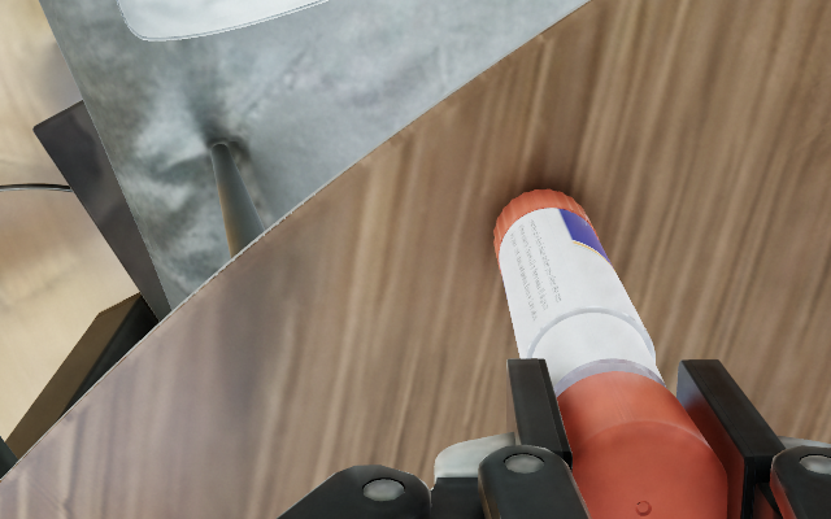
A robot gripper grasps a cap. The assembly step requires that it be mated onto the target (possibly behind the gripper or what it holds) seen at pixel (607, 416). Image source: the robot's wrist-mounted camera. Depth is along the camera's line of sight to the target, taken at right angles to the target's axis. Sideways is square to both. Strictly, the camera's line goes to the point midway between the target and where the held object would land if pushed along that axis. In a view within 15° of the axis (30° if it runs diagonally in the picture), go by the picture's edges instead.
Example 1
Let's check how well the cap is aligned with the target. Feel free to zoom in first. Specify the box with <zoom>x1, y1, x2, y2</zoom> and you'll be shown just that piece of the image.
<zoom>440, 239, 720, 519</zoom>
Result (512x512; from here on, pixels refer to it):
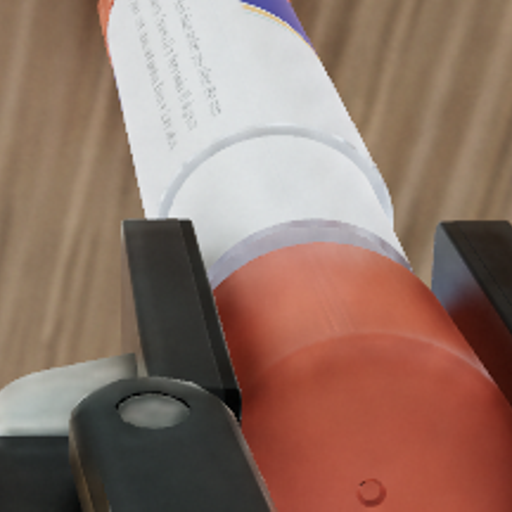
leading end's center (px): [319, 375]
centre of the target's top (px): [306, 324]
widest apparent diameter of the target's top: 238 px
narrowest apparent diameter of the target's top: 202 px
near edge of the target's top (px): [269, 225]
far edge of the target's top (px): [340, 419]
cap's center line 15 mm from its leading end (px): [347, 439]
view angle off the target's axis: 32°
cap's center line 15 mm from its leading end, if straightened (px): [353, 469]
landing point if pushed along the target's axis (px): [309, 350]
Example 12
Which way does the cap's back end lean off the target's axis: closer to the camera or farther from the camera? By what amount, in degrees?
11° closer
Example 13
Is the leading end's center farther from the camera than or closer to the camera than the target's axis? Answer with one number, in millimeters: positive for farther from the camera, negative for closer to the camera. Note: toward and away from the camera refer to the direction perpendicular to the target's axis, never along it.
+3
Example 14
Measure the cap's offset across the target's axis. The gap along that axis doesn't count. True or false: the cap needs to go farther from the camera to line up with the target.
False
